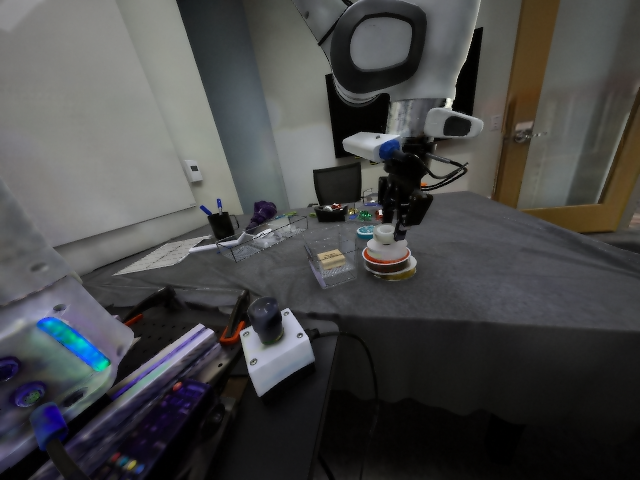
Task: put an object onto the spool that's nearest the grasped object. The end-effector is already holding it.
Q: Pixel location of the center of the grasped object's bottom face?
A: (386, 236)
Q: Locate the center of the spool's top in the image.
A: (386, 243)
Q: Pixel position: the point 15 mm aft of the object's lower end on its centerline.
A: (386, 230)
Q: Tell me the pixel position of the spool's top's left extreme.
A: (366, 243)
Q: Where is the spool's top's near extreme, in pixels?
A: (386, 251)
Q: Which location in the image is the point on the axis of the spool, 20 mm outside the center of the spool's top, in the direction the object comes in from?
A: (386, 234)
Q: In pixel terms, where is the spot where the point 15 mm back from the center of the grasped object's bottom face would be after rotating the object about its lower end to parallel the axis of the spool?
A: (386, 230)
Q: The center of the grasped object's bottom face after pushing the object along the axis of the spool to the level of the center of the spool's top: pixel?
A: (386, 242)
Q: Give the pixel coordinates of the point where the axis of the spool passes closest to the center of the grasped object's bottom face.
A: (386, 237)
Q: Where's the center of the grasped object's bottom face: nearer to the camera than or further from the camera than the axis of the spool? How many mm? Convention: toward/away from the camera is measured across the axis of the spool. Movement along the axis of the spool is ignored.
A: Unclear from this view: probably between 11.0 mm nearer and 11.0 mm further. A closer look or another angle would help.
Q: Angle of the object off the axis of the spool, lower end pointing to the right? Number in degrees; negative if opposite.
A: -2
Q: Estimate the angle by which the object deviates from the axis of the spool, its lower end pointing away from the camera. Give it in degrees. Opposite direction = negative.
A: 12
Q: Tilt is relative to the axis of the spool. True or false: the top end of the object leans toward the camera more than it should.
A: True
